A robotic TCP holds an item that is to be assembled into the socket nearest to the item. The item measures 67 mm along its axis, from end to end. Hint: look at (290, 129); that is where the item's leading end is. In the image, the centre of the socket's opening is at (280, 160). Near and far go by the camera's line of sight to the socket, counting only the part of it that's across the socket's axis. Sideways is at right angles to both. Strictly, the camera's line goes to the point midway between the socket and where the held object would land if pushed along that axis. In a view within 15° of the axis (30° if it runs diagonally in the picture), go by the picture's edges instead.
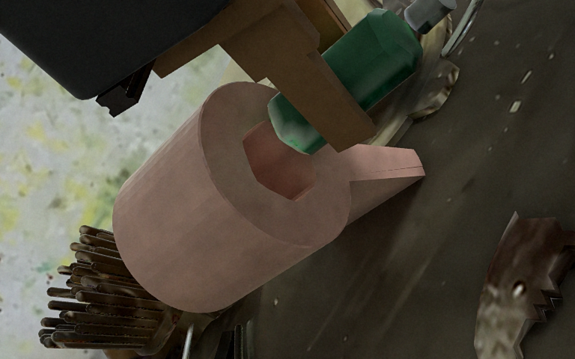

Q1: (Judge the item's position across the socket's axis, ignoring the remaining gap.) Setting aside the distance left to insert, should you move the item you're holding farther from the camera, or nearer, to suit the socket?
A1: Nearer
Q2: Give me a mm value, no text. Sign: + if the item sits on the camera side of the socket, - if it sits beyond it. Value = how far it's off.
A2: -6.3
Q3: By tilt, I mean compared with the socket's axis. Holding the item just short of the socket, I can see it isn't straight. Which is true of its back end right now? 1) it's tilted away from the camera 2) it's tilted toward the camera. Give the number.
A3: 1
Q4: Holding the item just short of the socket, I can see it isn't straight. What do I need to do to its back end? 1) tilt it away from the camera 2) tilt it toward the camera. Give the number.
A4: 2
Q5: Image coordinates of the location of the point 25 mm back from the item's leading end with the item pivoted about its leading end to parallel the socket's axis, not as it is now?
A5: (340, 87)
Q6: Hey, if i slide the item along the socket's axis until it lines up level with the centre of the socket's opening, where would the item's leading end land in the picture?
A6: (278, 139)
